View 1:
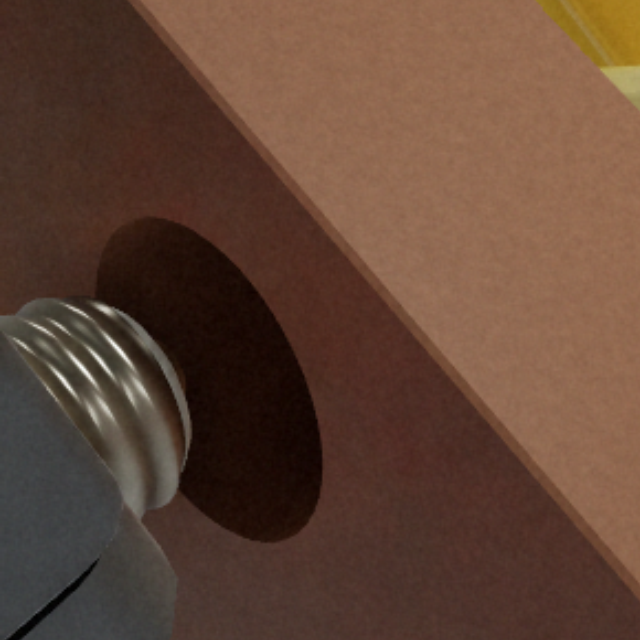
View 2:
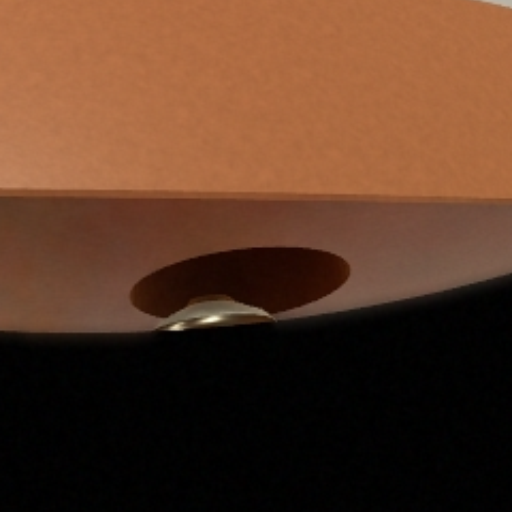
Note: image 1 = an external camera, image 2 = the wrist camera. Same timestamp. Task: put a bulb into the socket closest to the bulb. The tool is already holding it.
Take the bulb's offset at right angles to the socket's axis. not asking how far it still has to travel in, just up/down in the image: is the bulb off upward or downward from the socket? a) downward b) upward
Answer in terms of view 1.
b
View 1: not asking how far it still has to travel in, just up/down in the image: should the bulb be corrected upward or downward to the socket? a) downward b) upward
a
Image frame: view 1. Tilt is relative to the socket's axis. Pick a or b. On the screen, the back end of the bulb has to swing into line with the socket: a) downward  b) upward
b
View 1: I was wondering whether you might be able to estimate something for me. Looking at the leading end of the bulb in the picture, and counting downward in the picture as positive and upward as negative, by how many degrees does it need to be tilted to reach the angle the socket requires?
+2°
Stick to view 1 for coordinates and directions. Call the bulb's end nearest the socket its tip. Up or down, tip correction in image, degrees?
Down 2°
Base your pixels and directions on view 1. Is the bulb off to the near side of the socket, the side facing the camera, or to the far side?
far
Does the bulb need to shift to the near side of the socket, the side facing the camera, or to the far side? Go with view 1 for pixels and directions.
near
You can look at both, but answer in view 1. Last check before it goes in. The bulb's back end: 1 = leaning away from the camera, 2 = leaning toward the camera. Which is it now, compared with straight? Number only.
1
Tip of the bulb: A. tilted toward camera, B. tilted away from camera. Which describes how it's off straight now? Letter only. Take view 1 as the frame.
A
